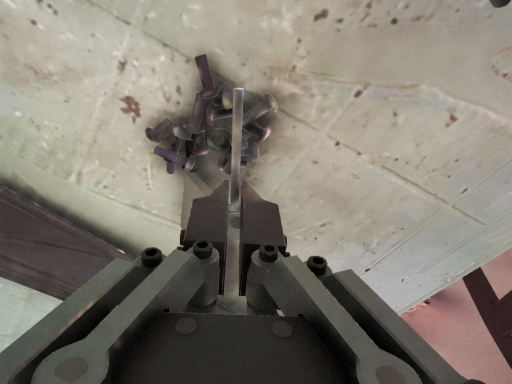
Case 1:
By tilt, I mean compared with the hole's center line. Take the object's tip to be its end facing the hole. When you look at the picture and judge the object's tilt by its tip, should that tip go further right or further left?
The tip should go further left.
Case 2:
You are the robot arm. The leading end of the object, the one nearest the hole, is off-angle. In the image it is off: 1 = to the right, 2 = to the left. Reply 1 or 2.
1
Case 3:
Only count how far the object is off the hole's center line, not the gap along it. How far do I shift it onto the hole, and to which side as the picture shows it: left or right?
3 mm to the right
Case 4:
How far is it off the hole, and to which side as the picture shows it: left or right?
3 mm to the left
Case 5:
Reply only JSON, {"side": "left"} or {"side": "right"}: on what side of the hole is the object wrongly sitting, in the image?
{"side": "left"}
